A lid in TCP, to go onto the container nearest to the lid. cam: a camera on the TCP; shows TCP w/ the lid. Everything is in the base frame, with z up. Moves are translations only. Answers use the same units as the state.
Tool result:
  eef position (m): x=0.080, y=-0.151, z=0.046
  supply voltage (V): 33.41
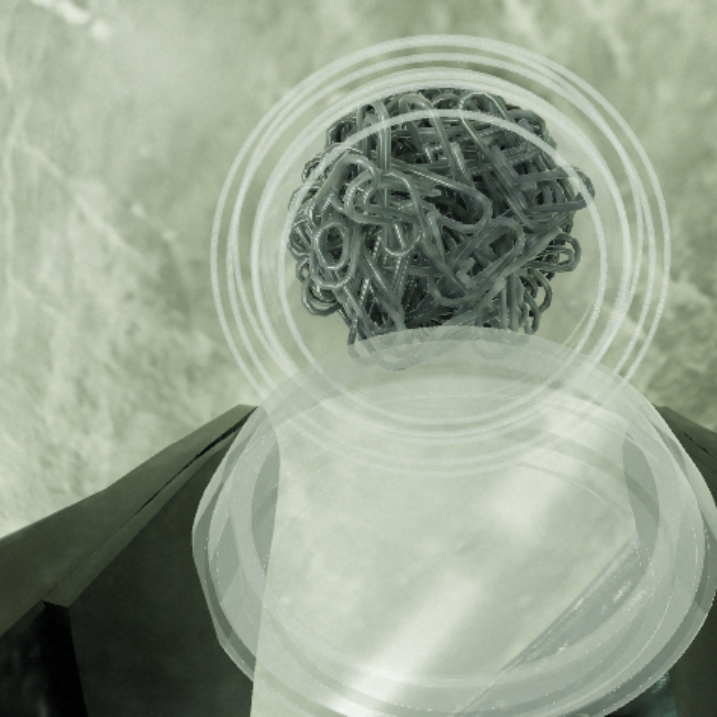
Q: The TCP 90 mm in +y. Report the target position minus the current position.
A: x=0.000, y=0.090, z=0.000
